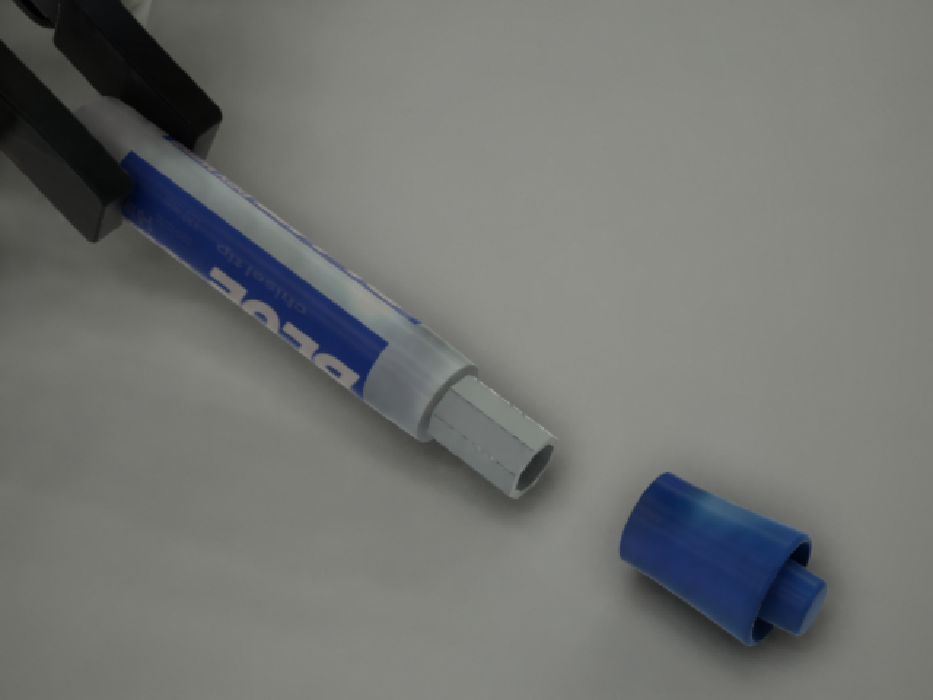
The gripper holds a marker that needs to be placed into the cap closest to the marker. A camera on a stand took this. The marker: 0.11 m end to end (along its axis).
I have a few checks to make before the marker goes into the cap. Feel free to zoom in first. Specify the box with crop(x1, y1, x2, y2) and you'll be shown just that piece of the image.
crop(220, 200, 720, 700)
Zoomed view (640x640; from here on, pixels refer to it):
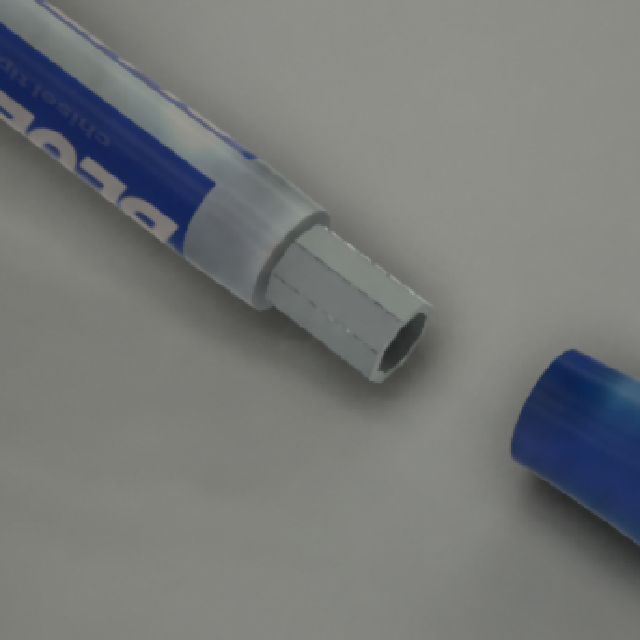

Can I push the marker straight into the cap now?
No. Swing the marker's rear end 7 deg down in the image and 8 deg farther from the camera, pivoting on its leading end. Move the marker 2 mm up in the image. Then guide it straight in.
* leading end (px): (402, 343)
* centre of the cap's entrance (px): (546, 406)
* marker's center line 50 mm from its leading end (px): (123, 133)
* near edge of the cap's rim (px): (530, 396)
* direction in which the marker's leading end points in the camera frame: [0.76, 0.55, -0.35]
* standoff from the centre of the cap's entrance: 21 mm
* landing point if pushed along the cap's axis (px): (539, 420)
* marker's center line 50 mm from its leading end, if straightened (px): (119, 183)
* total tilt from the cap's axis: 10 deg
